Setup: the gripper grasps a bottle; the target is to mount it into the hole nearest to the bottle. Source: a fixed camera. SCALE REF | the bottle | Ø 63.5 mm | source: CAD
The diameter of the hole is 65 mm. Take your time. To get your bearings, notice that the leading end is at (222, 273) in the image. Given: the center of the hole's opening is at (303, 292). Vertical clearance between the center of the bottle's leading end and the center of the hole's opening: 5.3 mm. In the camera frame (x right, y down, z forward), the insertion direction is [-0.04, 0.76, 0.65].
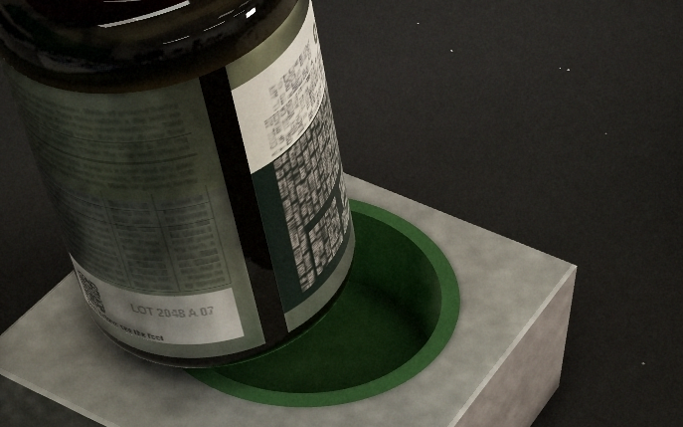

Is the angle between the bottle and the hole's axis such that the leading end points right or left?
right

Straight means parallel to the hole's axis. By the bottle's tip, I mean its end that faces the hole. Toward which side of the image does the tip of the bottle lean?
Right

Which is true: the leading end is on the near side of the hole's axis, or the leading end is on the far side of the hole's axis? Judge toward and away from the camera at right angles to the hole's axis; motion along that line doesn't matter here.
far side

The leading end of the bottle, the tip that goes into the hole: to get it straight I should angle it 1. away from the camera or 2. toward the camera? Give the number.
2

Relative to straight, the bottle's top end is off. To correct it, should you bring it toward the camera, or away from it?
away
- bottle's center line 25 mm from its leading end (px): (201, 194)
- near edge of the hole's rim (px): (306, 393)
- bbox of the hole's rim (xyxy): [164, 204, 441, 393]
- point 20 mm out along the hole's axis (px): (303, 227)
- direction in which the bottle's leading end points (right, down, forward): [0.12, 0.71, 0.69]
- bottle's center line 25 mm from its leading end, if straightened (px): (220, 189)
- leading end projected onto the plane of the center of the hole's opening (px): (222, 290)
